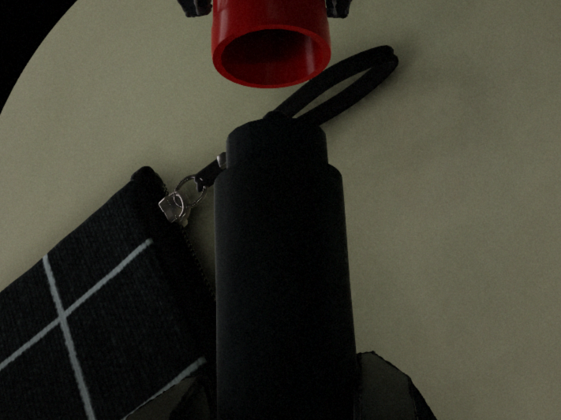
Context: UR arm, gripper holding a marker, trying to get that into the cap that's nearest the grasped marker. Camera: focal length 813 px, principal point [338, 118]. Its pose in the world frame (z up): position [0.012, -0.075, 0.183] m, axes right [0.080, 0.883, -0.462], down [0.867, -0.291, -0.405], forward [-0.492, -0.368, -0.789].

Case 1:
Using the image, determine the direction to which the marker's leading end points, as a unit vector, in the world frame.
[-1.00, 0.01, 0.02]
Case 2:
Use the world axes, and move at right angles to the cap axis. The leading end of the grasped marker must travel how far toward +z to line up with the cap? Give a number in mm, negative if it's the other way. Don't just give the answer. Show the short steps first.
Move to the right ≈ 0.1 mm, along [-0.01, 0.87, -0.50]
Move away from the viewer ≈ 1.6 mm, along [-0.02, -0.50, -0.87]
z: 0.1 × -0.5 + 1.6 × -0.87 = -1.4 mm
So: -1.4
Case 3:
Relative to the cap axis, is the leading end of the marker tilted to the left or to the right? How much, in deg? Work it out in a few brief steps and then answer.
Leading end at [275, 111]
30 mm back along its center line: [284, 302]
If it were straight, that would be at [286, 301]
The difference has a component of 2.0 px to the left
At about 7.3 px/mm, that's 2.0 / 7.3 = 0.3 mm
Its tail end leans asin(0.3 / 30) = 1° that way, so its leading end points to the right
So: Right, 1°
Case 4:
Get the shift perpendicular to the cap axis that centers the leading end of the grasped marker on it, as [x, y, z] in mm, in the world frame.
[0.0, -0.7, -1.4]
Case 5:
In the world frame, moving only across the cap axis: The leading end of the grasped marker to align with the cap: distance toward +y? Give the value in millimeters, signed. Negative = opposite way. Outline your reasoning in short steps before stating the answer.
Move to the right ≈ 0.1 mm, along [-0.01, 0.87, -0.50]
Move away from the viewer ≈ 1.6 mm, along [-0.02, -0.50, -0.87]
y: 0.1 × 0.87 + 1.6 × -0.5 = -0.7 mm
So: -0.7
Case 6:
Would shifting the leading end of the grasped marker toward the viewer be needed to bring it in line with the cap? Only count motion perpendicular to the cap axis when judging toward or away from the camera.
No
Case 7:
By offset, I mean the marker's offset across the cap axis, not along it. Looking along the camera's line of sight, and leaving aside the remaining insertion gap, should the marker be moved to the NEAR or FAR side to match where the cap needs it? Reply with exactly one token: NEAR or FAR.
FAR
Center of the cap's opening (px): [272, 58]
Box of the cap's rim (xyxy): [221, 28, 322, 84]
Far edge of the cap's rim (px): [273, 84]
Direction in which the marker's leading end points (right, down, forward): [-0.08, -0.88, 0.48]
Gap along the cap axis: 11.0 mm
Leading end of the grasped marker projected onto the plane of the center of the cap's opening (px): [271, 52]
